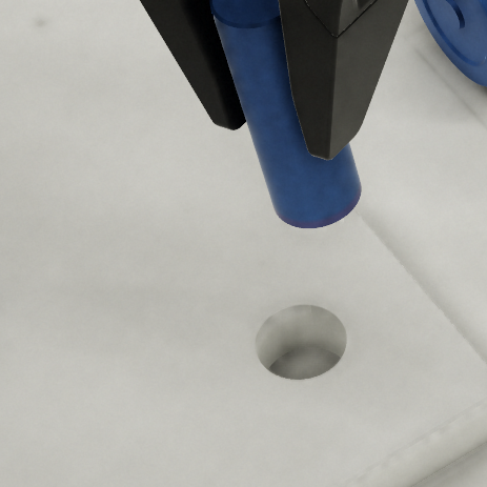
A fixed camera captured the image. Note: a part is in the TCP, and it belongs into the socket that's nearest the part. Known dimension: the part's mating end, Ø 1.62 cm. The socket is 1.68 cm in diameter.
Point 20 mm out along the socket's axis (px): [290, 276]
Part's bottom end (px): [317, 196]
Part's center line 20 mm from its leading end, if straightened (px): [307, 125]
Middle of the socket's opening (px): [300, 341]

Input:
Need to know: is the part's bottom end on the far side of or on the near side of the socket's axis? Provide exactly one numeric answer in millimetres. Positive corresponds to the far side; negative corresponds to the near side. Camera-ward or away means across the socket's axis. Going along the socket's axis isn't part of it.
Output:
6

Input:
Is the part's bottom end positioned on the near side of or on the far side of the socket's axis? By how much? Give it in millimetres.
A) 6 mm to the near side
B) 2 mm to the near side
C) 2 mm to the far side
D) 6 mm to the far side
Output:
D
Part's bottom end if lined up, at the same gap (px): [282, 231]

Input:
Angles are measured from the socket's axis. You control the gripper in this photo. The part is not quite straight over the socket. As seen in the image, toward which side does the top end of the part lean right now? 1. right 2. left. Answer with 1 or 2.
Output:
2

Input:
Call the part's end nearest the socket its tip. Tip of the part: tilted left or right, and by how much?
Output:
Right by 6°

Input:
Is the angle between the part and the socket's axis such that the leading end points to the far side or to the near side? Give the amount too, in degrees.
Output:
6° to the near side

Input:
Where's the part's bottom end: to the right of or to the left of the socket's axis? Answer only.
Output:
Right

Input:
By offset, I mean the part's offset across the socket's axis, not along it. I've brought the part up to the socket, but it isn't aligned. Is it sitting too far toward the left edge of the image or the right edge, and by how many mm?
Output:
The right edge, 7 mm
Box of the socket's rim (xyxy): [255, 304, 346, 379]
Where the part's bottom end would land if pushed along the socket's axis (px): [334, 307]
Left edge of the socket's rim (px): [255, 348]
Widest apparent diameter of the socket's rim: 91 px
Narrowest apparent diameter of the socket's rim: 74 px
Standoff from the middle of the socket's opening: 33 mm
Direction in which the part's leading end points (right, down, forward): [0.21, 0.63, 0.75]
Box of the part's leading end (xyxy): [273, 163, 362, 230]
